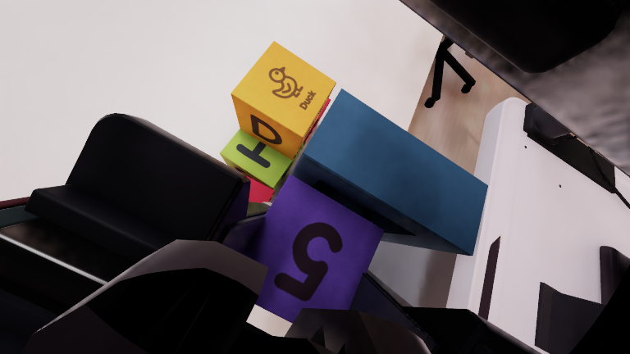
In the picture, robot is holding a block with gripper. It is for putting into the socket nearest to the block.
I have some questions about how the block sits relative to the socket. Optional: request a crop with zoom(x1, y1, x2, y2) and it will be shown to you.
zoom(220, 70, 490, 340)
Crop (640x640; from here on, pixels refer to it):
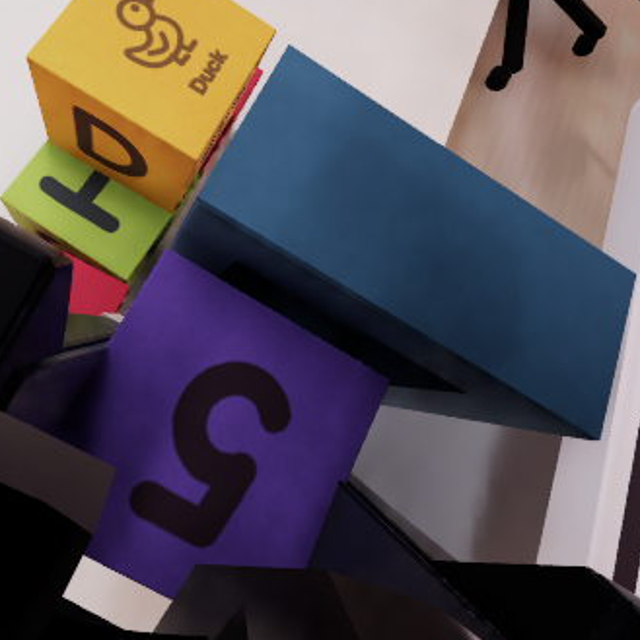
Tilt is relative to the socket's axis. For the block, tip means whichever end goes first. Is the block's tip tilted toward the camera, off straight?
Yes.
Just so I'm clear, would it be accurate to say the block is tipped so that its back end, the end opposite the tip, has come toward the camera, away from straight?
No
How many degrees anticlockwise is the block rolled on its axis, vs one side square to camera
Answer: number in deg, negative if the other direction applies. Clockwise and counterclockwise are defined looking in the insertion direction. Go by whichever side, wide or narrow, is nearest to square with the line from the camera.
-12
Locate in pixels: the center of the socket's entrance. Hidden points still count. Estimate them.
(302, 334)
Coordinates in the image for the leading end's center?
(248, 317)
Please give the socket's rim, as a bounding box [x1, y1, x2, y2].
[190, 257, 468, 393]
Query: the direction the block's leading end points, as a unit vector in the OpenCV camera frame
[0.48, -0.85, 0.23]
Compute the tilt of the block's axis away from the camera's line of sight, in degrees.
82°
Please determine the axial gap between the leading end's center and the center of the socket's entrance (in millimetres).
2.3 mm
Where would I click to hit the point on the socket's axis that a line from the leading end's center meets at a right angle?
(298, 343)
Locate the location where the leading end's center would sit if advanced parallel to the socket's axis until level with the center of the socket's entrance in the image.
(252, 309)
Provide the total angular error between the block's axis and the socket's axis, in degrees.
4°
